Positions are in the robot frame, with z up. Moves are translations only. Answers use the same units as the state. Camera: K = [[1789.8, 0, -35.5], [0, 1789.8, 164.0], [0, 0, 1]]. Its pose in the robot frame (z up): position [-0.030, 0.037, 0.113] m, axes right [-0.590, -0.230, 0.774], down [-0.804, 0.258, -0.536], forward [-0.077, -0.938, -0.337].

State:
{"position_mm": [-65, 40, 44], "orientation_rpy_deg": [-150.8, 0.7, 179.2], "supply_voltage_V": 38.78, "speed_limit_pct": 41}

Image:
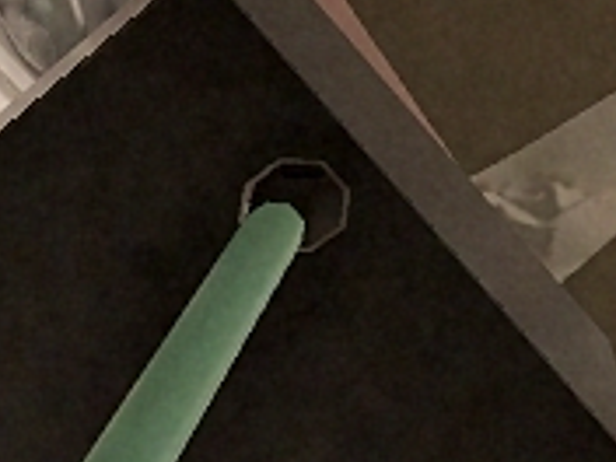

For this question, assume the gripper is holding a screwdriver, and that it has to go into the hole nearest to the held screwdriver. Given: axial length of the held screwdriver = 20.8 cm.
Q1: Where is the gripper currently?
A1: [-65, 40, 44]

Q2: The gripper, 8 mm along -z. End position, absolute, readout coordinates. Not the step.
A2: [-65, 40, 36]
